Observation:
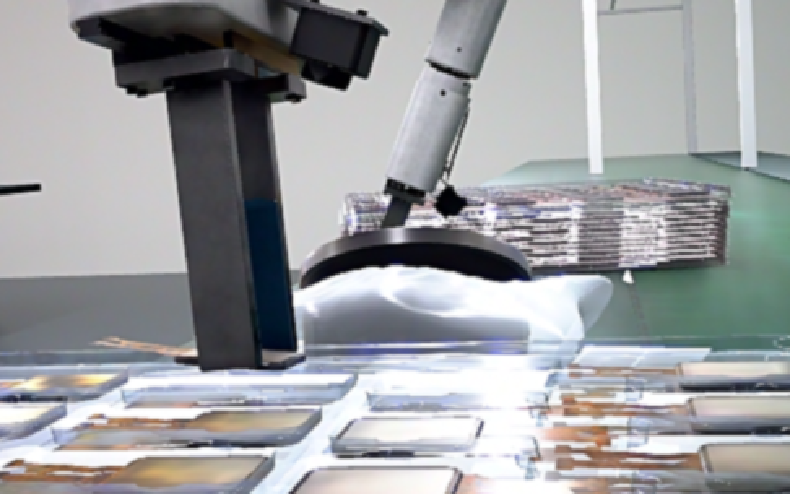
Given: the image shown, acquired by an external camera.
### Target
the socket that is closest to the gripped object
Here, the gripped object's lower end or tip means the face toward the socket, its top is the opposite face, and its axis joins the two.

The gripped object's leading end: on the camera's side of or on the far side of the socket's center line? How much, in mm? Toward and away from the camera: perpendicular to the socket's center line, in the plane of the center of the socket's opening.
Can't tell exactly from this view: somewhere between 6.0 mm to the camera's side and 7.0 mm to the far side. A closer look or another angle would help.
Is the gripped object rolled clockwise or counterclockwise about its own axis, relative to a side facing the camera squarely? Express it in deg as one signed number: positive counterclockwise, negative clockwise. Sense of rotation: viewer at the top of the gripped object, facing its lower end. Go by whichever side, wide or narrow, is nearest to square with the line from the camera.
-17
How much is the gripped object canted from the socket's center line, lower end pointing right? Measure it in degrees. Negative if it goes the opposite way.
-6
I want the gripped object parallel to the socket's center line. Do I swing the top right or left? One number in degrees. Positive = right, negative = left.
-6
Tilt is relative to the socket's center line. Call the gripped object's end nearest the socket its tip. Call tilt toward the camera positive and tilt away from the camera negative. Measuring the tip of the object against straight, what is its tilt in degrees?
+2°
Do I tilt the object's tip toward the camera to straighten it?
No.
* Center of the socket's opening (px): (239, 379)
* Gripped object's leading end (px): (241, 362)
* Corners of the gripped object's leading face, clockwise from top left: (168, 363), (203, 352), (309, 360), (282, 372)
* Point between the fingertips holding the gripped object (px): (251, 358)
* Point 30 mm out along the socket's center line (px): (234, 289)
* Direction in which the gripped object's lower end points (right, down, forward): [-0.04, 1.00, 0.00]
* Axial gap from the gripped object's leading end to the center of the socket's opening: 5.0 mm
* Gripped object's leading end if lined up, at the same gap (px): (238, 364)
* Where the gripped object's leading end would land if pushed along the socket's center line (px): (241, 376)
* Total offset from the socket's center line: 3.7 mm
